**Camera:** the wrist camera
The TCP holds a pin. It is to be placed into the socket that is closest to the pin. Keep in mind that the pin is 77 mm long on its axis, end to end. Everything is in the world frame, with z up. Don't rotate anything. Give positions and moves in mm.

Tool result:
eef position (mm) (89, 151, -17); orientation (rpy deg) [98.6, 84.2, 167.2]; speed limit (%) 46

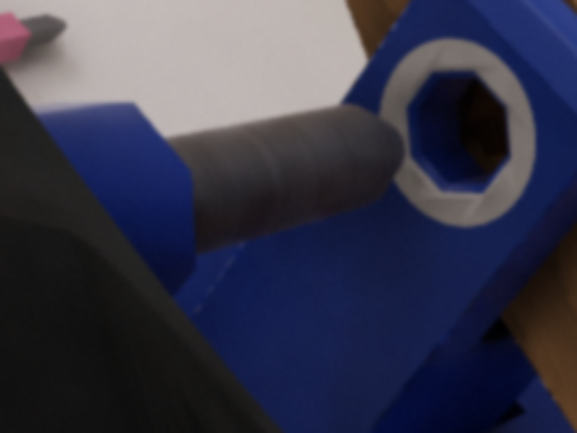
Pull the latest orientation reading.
[98.6, 84.2, 167.2]
